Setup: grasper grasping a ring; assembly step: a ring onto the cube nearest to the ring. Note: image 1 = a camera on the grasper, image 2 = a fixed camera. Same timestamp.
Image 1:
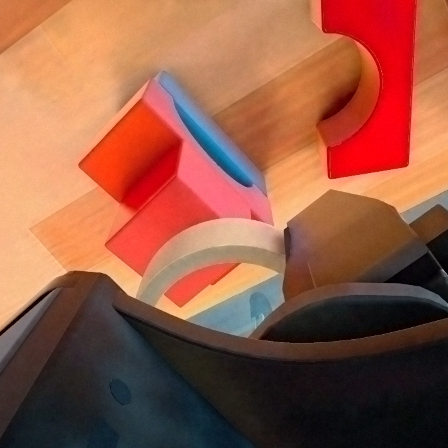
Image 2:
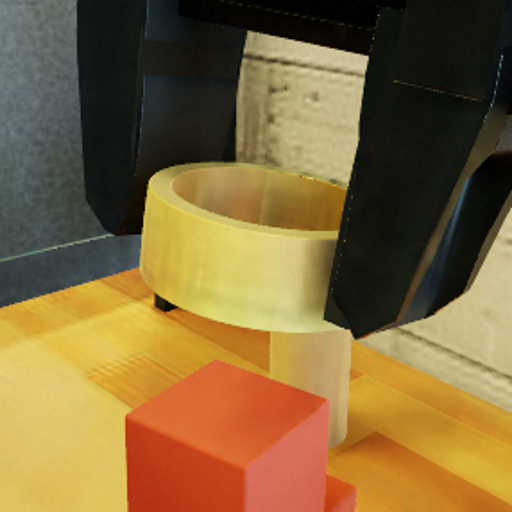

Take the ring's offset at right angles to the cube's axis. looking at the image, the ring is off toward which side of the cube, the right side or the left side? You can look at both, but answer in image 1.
the right side

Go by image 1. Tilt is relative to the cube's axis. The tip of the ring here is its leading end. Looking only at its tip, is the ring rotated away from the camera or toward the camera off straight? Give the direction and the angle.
Away from the camera, 8°

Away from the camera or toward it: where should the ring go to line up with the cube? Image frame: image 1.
Away from it

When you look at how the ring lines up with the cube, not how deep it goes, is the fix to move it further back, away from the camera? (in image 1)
Yes

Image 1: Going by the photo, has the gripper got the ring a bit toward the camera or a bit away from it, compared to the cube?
A bit toward the camera, 4.3 mm.
